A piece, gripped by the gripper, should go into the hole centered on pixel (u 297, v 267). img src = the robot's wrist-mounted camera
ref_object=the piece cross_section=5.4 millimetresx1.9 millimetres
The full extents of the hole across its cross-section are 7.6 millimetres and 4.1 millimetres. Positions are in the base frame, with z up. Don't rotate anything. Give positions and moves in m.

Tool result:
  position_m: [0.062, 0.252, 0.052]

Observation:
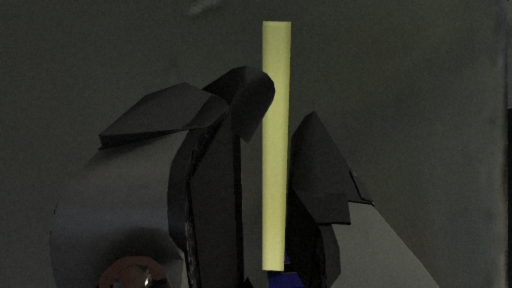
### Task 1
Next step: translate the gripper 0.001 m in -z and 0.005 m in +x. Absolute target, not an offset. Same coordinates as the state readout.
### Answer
[0.067, 0.252, 0.051]
